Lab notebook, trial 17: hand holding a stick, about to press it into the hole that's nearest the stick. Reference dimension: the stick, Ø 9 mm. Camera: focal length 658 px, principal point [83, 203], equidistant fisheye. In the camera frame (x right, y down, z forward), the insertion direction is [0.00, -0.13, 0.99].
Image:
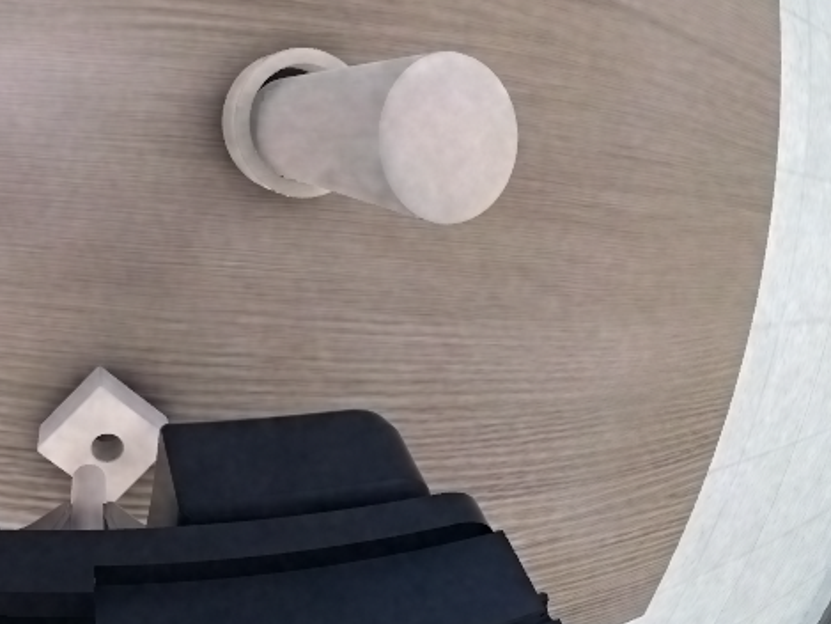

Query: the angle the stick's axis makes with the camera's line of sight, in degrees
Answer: 25.0 deg
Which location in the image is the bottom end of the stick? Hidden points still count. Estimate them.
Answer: [89, 478]
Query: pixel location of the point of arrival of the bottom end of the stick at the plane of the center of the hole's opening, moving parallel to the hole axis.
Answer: [88, 449]
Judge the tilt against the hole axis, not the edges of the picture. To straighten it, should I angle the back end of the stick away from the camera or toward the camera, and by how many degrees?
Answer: Away from the camera, 6.5 degrees
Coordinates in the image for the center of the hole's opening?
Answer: [107, 448]
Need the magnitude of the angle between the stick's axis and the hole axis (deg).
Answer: 6.5 deg
